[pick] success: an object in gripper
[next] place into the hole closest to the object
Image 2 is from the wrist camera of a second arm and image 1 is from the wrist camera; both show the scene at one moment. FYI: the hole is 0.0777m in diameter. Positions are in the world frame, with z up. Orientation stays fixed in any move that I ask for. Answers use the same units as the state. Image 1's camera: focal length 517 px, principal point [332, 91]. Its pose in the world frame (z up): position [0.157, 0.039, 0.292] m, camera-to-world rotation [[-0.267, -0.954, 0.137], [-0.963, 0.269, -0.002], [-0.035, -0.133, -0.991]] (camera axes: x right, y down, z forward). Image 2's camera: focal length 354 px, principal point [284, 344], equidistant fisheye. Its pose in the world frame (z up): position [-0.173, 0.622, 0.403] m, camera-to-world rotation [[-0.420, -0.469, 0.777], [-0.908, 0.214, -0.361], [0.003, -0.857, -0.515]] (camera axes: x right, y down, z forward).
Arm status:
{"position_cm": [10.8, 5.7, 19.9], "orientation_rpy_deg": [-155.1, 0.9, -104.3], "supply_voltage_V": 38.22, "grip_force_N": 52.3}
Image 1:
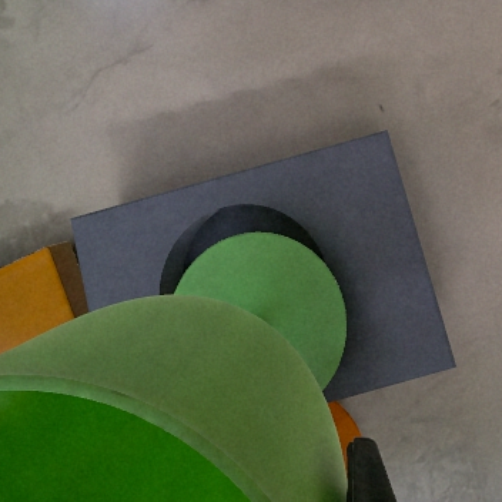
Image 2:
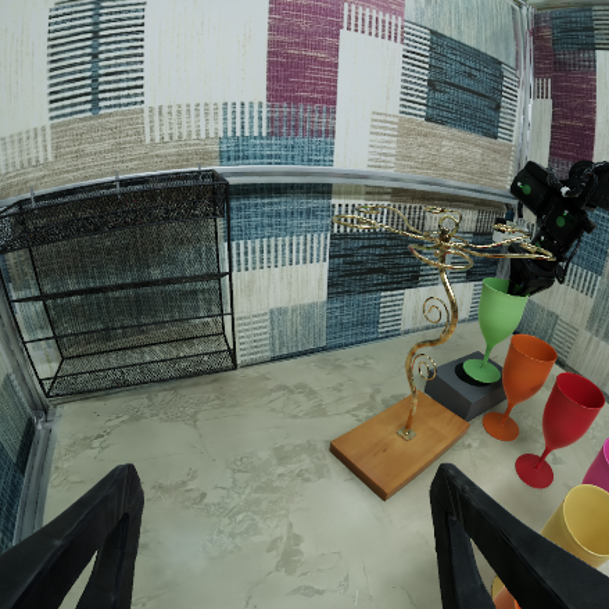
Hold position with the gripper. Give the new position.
[10.8, 5.7, 19.9]
